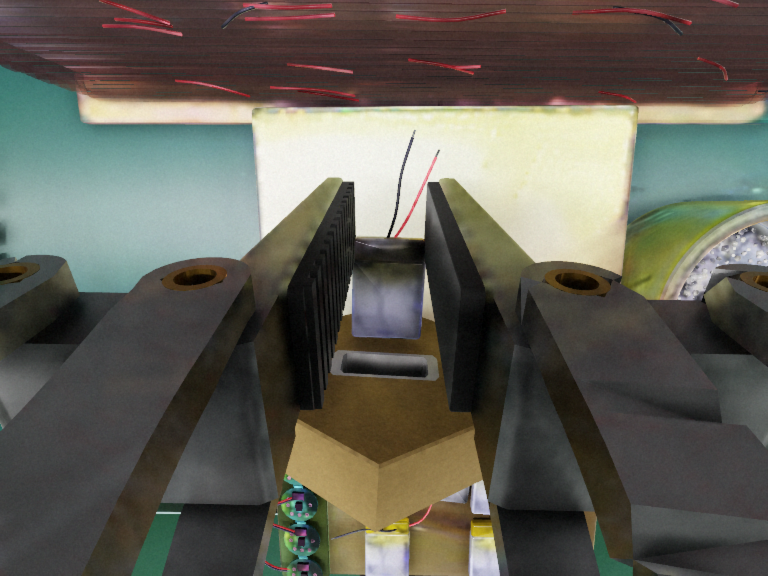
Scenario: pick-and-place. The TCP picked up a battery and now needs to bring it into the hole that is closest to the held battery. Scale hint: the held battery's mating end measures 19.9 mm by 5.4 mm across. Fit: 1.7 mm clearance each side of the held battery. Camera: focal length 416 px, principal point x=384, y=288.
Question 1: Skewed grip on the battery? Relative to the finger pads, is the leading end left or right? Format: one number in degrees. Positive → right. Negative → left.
-2
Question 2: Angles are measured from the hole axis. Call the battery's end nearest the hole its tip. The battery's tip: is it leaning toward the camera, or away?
toward
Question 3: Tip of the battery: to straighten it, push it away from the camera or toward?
Away
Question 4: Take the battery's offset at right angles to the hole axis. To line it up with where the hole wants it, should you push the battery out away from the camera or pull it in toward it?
Pull in
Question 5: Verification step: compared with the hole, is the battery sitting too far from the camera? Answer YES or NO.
YES
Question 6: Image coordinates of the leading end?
x=386, y=335
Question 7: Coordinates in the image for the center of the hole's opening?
x=384, y=364
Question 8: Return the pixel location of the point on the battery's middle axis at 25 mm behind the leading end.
x=389, y=252
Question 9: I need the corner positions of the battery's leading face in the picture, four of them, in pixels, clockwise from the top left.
x=352, y=330, x=419, y=332, x=420, y=340, x=351, y=338
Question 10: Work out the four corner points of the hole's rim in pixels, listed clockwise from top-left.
x=343, y=352, x=426, y=357, x=428, y=377, x=339, y=372
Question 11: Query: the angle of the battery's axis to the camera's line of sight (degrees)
64
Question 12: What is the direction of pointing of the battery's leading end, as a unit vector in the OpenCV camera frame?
[-0.04, 0.94, 0.33]
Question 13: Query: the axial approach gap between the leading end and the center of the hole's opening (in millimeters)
1.7
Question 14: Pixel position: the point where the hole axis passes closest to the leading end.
x=384, y=359
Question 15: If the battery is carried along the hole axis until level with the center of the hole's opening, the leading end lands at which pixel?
x=385, y=340
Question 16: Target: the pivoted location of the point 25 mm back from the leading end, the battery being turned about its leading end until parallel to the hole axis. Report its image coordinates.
x=390, y=256
